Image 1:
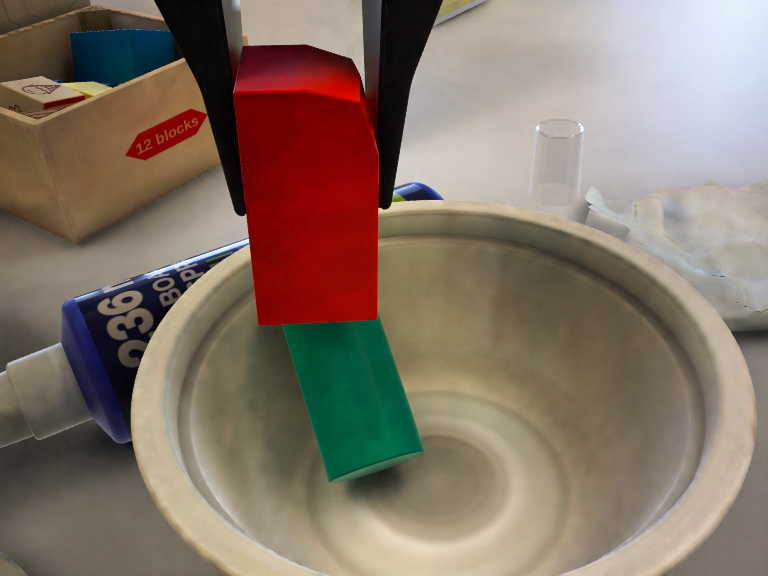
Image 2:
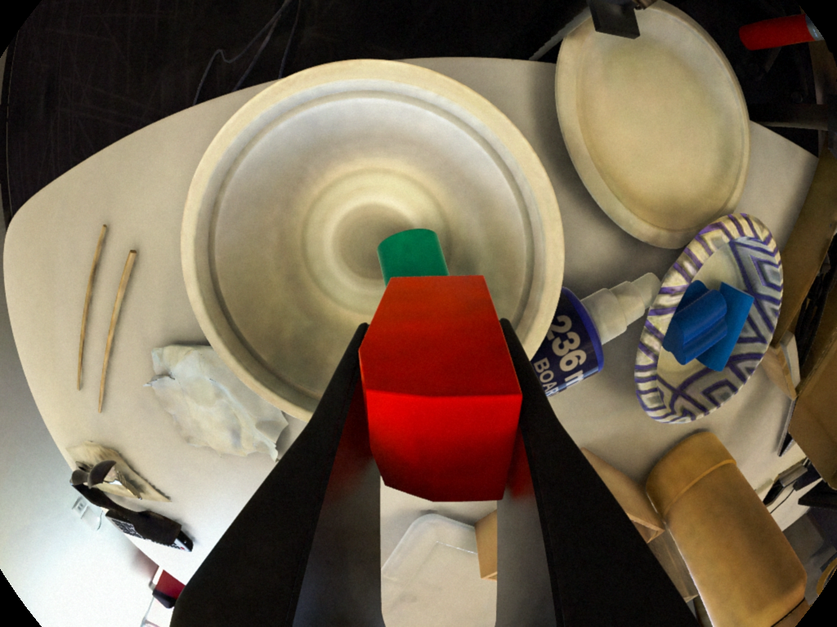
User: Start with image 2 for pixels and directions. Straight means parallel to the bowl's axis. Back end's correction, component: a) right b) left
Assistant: a
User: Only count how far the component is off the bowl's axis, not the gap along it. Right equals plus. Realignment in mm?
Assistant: -30.8 mm
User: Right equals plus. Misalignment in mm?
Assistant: 30.8 mm
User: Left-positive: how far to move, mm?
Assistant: 30.8 mm
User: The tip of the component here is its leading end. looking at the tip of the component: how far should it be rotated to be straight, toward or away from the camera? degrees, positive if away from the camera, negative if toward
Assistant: +2°
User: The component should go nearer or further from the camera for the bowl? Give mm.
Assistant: Nearer, 2.3 mm.
